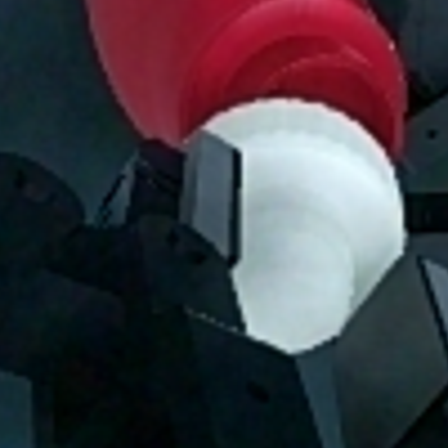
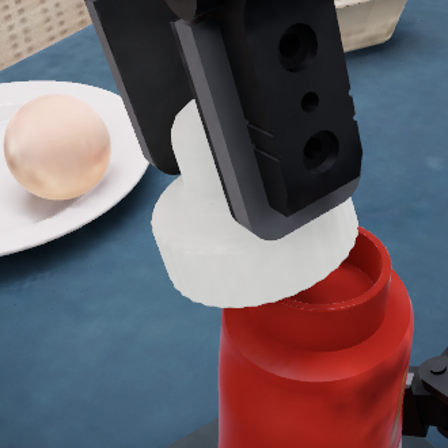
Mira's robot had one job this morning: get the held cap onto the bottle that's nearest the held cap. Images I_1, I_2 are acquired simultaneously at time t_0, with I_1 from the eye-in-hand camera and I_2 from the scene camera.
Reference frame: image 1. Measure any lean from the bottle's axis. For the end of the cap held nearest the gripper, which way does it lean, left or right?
left
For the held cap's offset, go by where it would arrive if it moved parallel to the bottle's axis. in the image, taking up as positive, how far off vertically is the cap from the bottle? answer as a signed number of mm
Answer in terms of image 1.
-8.1 mm
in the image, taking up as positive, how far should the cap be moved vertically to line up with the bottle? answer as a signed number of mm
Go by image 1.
+8.1 mm
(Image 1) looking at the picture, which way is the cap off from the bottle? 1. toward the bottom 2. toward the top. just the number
1
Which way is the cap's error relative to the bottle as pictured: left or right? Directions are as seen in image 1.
Left
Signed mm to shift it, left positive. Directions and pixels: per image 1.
-9.3 mm
